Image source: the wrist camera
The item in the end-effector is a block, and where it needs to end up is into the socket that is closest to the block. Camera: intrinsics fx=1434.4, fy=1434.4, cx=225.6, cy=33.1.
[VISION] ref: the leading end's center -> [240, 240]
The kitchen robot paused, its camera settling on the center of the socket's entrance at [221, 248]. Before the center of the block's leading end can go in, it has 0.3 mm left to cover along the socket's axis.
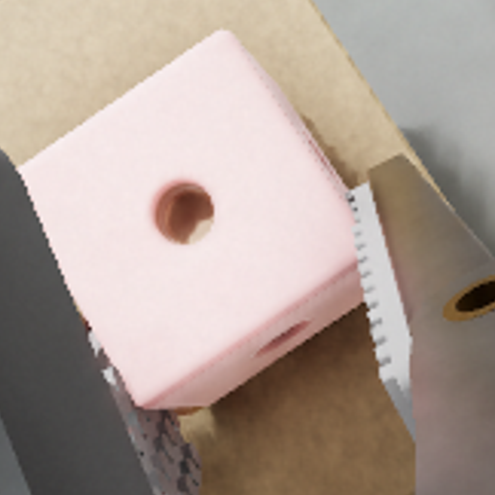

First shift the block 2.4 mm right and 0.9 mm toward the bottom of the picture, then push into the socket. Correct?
No. That move goes the wrong way. Shift the block 2.4 mm left and 0.9 mm toward the bottom of the picture. Then slide it straight in.

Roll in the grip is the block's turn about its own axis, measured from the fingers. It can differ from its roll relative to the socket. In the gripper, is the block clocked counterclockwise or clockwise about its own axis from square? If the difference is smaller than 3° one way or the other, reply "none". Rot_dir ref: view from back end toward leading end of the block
counterclockwise
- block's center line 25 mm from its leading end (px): [192, 217]
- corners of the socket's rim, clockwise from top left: [63, 213], [259, 82], [390, 286], [181, 421]
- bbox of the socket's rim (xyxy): [63, 82, 390, 421]
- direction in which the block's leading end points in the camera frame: [0.21, 0.24, 0.95]
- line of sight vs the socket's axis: 14°
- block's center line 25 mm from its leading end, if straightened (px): [190, 218]
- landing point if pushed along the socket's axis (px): [240, 241]
